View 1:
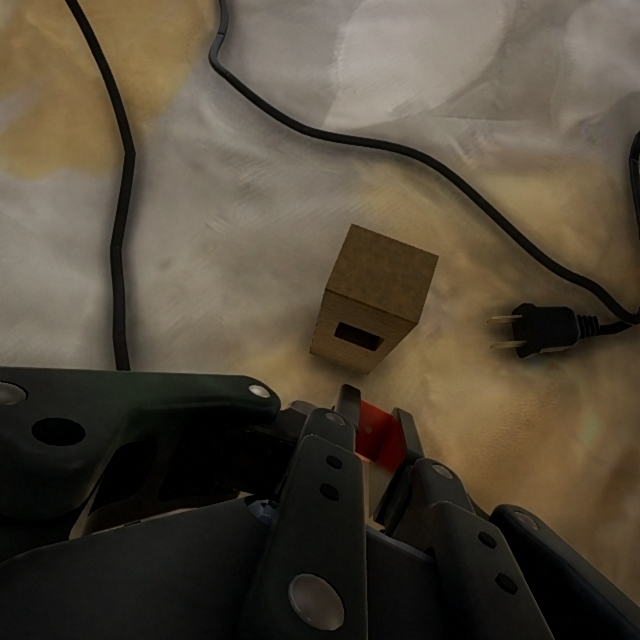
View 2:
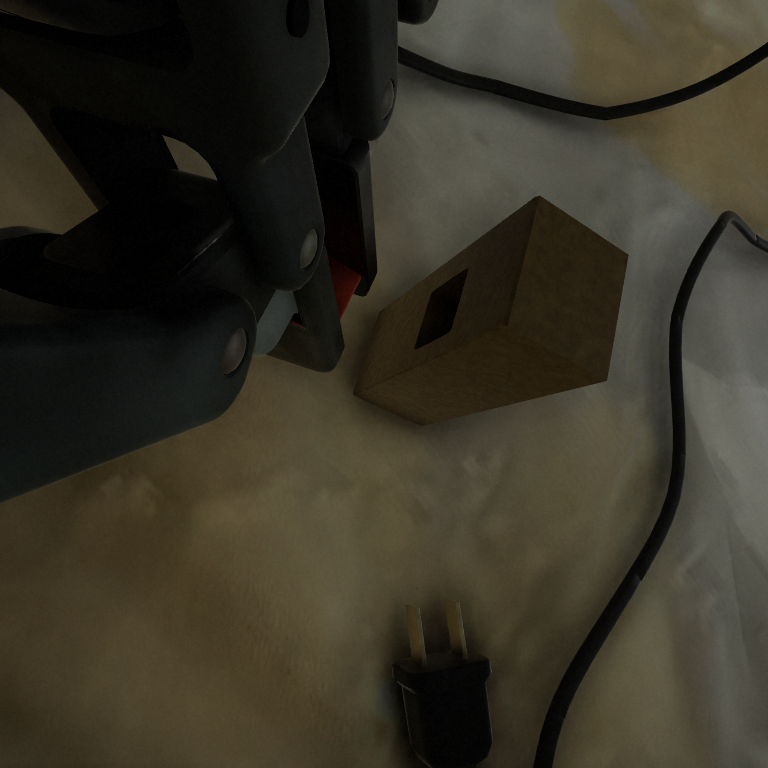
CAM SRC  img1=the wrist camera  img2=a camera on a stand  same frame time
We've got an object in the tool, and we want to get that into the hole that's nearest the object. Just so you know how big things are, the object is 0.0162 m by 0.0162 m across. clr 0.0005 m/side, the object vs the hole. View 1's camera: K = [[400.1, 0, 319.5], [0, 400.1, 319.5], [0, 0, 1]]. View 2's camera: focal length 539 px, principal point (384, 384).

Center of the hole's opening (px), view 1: (358, 337)
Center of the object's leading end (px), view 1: (368, 407)
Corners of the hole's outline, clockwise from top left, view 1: (339, 321), (385, 339), (374, 351), (333, 335)
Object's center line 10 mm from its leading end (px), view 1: (357, 434)
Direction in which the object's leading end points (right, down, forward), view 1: [0.42, -0.85, 0.34]
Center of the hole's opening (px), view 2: (440, 310)
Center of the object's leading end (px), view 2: (338, 311)
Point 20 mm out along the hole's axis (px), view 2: (366, 270)
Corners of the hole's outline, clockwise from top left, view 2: (431, 291), (469, 266), (450, 331), (413, 351)
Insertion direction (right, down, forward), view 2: [0.86, 0.40, 0.33]
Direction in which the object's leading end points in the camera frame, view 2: [0.84, 0.46, 0.30]
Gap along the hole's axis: 22.5 mm
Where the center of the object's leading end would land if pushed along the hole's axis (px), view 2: (426, 354)
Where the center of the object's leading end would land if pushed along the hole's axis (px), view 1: (387, 349)

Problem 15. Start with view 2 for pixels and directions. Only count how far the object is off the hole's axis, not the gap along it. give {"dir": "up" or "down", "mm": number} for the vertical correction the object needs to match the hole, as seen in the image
{"dir": "up", "mm": 10.6}

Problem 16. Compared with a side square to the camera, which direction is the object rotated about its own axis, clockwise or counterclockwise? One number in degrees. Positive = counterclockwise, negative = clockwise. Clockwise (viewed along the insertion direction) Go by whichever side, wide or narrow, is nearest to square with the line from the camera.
14.6

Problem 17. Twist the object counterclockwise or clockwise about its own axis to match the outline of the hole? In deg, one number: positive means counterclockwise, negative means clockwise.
11.5

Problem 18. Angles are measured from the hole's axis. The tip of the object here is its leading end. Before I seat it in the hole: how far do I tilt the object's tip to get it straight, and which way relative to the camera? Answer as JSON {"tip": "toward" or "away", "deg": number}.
{"tip": "away", "deg": 2.1}

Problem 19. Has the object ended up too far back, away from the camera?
No

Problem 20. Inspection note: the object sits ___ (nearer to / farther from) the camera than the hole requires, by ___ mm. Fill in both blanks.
Nearer to, 5.0 mm
